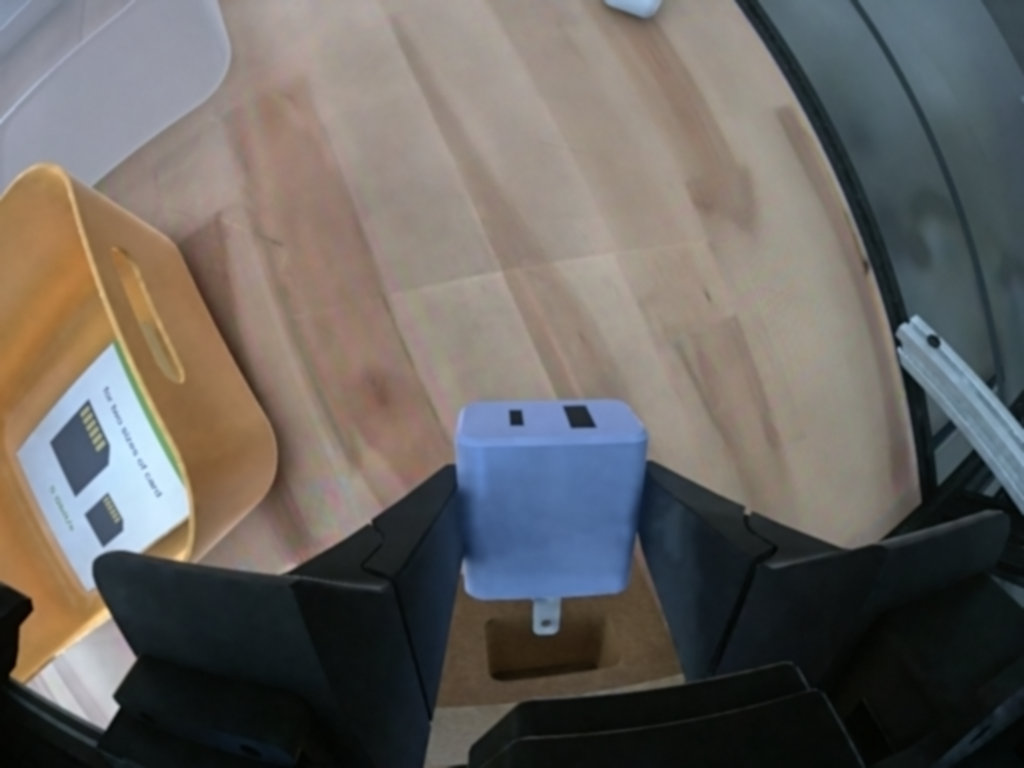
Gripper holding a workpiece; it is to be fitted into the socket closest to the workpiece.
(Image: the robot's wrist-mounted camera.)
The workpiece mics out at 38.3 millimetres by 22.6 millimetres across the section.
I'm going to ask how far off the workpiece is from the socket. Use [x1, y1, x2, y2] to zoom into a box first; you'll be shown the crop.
[210, 248, 730, 768]
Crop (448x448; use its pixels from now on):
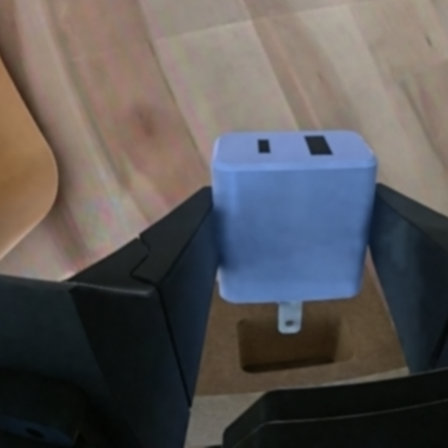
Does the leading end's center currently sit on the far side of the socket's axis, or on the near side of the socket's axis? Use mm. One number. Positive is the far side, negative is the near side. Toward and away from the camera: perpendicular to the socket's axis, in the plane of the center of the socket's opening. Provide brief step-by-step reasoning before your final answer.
Leading end at (287, 316), socket at (294, 339)
Gap along the axis ≈ 20.9 mm
Pushed straight in, it lands at (285, 352)
Its miss has a component of 13.0 px to the near side
Scale that way ≈ 2.29 px/mm
Offset = 13.0 / 2.29 = 5.7 mm
So: -5.7
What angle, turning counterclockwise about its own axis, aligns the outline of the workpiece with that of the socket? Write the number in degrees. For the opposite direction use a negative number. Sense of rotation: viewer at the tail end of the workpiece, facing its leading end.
+4
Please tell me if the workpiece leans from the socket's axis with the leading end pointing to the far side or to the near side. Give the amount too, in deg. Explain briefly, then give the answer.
If it were straight, the workpiece would be seen about 38° from end-on
It's seen about 45° from end-on
Its tail end leans 45 - 38 = 7° to the far side, so its leading end points to the near side
So: near side, 7°
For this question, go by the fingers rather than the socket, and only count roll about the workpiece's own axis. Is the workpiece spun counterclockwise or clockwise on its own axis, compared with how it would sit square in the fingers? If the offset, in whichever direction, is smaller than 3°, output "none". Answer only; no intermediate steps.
none
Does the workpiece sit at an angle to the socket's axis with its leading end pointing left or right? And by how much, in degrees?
0°
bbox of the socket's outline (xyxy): [234, 306, 358, 374]
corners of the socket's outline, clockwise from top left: (234, 318), (341, 306), (358, 358), (239, 374)
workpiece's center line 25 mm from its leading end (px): (289, 252)
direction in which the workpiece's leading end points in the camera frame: [0.01, 0.95, 0.30]
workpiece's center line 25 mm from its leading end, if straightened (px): (289, 259)
